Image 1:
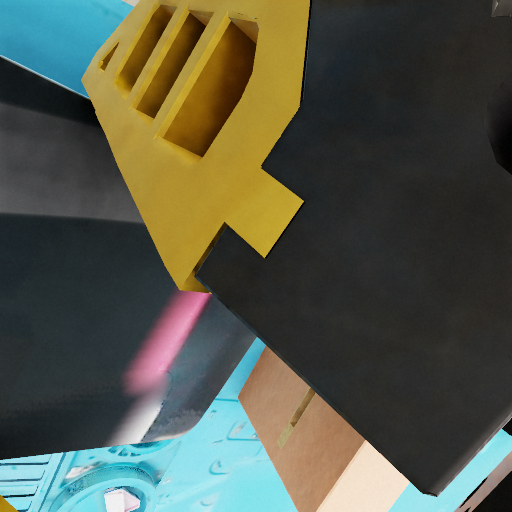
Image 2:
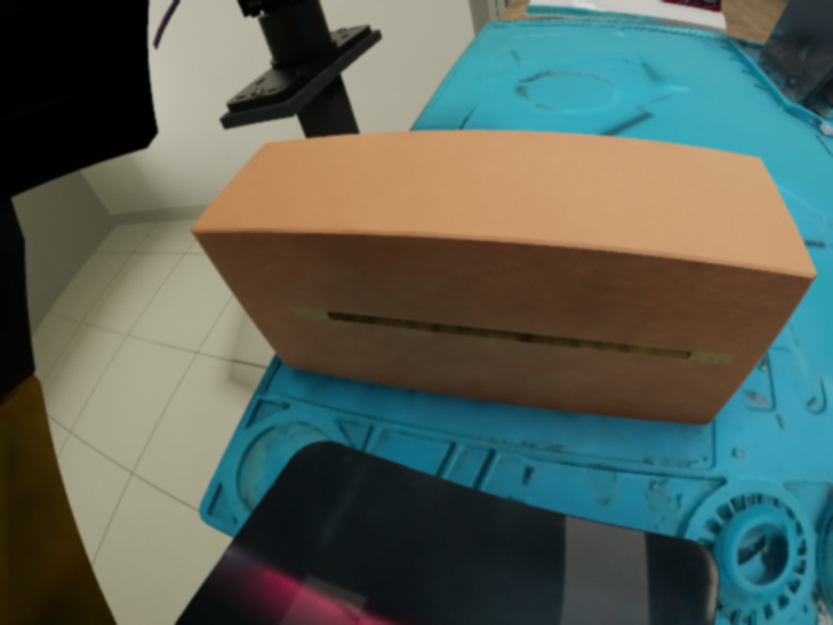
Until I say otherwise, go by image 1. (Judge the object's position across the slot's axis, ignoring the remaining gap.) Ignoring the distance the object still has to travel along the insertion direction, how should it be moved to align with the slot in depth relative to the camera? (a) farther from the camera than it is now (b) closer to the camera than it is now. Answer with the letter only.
b

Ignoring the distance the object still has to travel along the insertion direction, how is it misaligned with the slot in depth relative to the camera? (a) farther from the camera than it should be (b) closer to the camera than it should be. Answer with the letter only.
a

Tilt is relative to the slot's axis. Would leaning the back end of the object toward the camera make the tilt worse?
Yes

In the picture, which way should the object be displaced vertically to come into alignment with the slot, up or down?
Up

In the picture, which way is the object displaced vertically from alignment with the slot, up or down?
Down
